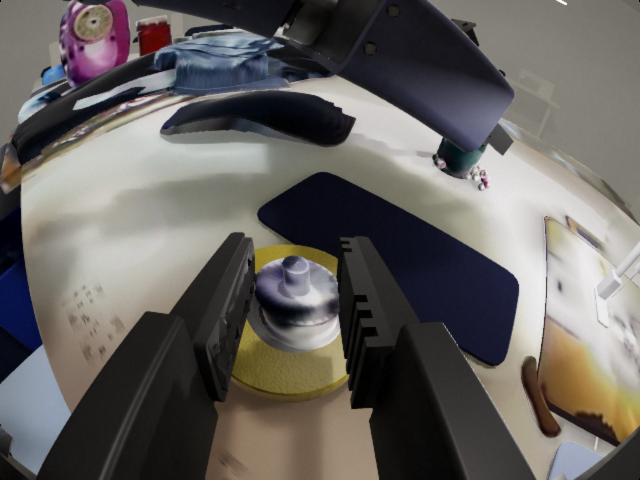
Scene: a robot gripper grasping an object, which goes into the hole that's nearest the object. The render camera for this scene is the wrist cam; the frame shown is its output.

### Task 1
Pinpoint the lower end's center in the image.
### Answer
(299, 312)

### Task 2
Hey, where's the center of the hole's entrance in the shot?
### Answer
(288, 308)

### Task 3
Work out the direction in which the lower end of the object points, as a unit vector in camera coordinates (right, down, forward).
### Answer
[-0.04, 0.82, 0.57]

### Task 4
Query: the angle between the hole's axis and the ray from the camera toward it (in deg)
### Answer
30 degrees

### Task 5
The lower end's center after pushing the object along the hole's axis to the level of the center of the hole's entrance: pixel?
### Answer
(296, 345)

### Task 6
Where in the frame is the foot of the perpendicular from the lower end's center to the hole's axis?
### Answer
(289, 269)

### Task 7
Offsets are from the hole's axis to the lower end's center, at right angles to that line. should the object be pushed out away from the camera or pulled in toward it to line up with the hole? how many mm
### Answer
pushed out away from the camera, 15 mm

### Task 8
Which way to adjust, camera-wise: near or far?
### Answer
Far.

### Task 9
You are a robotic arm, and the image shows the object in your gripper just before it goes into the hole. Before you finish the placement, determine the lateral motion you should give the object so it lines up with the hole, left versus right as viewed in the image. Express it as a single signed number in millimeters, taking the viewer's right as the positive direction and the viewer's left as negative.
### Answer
-3 mm

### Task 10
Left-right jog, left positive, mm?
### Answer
3 mm

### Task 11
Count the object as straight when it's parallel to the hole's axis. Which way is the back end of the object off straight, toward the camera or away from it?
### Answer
Away from the camera, by 11°.

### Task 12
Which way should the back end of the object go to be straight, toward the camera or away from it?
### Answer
Toward the camera, by 11°.
